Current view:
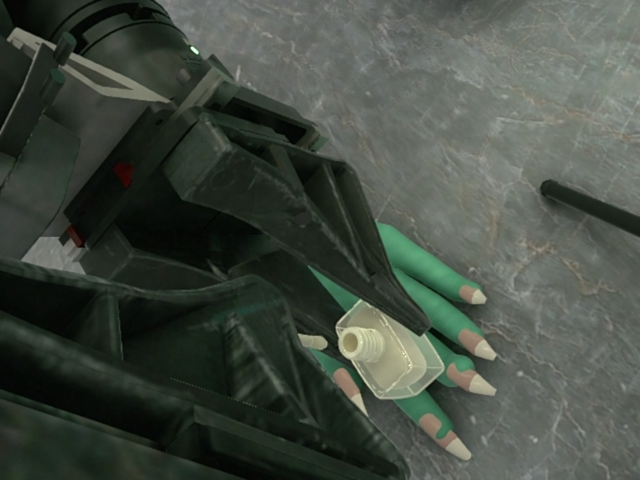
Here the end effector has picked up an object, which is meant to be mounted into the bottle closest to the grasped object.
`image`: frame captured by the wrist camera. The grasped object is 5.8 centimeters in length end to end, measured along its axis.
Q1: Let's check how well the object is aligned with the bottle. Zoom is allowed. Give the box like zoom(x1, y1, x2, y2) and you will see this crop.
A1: zoom(280, 300, 380, 400)
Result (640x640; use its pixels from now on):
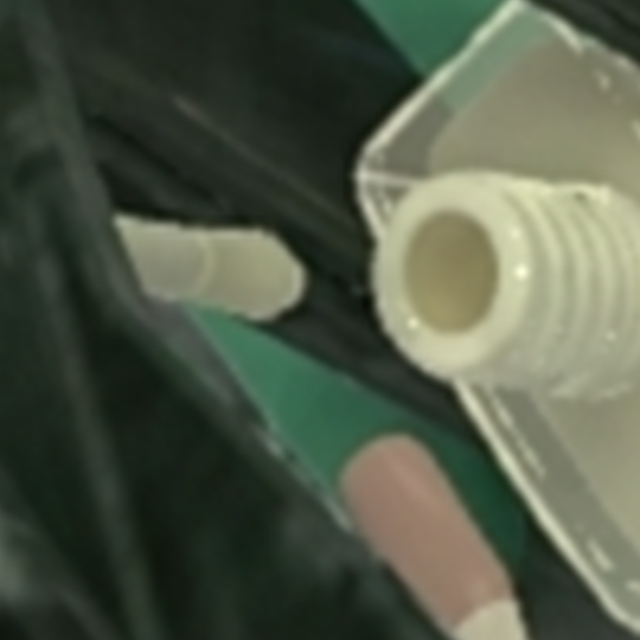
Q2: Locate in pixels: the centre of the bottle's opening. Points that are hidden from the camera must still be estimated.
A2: [447, 272]
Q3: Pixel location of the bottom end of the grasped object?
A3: [288, 280]
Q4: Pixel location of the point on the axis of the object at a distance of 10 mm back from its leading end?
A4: [180, 263]
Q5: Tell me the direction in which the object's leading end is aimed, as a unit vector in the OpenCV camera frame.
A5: [0.57, 0.23, 0.79]
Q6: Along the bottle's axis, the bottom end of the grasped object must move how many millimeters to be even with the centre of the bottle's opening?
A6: 10 mm
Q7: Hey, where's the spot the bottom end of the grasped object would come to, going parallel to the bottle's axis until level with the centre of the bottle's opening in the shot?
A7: [396, 299]
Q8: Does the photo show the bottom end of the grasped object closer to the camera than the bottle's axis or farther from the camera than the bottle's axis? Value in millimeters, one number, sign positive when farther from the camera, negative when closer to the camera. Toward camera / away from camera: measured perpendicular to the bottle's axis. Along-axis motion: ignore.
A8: +3
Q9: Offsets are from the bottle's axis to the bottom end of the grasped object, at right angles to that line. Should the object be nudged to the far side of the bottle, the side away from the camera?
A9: No
